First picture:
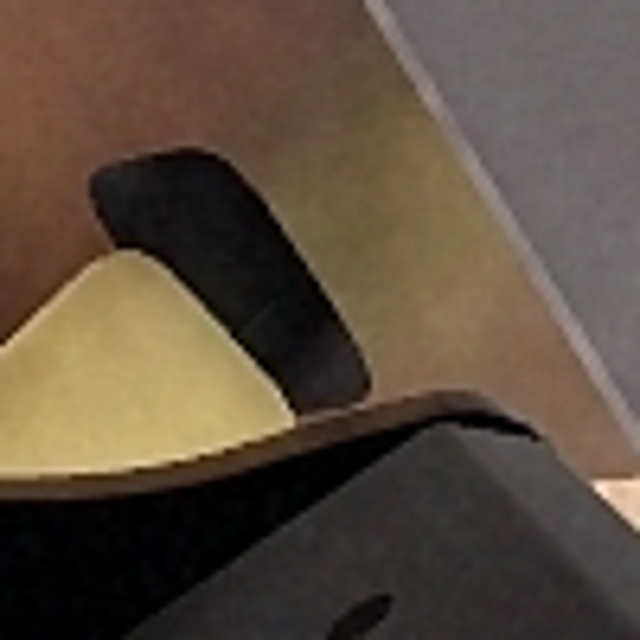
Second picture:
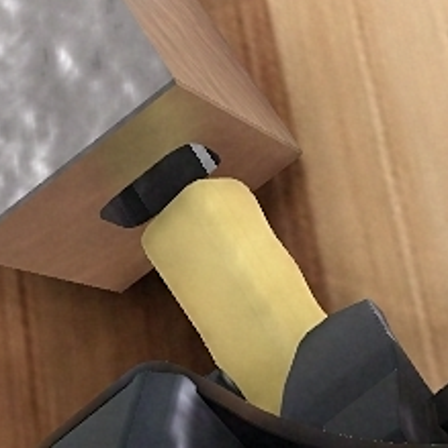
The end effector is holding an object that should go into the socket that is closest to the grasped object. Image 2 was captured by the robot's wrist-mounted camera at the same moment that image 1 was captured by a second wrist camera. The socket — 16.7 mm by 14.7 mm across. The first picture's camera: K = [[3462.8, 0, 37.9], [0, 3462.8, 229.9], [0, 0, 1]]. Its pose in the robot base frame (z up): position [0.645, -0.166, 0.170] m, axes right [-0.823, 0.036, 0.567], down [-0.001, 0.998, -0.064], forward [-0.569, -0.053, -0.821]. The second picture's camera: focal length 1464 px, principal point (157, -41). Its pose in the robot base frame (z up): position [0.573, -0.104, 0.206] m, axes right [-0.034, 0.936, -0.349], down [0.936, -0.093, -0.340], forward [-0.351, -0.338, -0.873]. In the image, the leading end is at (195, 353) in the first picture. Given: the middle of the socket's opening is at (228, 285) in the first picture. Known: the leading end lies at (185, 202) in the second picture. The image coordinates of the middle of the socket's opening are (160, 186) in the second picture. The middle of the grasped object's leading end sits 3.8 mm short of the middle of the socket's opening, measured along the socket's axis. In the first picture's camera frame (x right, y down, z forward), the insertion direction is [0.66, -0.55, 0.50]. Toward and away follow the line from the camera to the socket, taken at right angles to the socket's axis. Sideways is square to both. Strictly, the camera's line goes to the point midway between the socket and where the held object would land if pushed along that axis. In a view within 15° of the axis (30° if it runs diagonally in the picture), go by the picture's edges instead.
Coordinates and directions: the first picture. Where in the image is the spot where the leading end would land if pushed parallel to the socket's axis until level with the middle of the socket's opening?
(242, 311)
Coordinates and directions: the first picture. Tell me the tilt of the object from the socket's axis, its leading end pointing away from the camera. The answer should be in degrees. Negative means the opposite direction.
-1
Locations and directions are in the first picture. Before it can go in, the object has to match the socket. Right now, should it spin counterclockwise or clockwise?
clockwise
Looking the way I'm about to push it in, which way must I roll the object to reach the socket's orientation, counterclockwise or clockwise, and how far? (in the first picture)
Clockwise, 20°.
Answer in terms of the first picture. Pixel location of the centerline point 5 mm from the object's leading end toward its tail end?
(133, 409)
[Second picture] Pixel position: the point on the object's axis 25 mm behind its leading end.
(289, 364)
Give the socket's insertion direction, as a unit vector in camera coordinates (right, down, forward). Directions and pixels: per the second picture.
[-0.49, -0.73, 0.48]
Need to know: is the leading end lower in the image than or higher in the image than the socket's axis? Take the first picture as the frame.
Lower
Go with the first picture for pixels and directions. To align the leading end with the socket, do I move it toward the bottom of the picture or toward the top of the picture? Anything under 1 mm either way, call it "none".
Up
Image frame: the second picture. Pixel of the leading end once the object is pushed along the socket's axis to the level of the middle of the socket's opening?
(170, 179)
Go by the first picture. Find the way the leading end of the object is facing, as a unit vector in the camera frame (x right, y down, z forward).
[0.67, -0.56, 0.48]
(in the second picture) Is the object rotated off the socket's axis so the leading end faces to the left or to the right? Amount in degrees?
Left, 1°
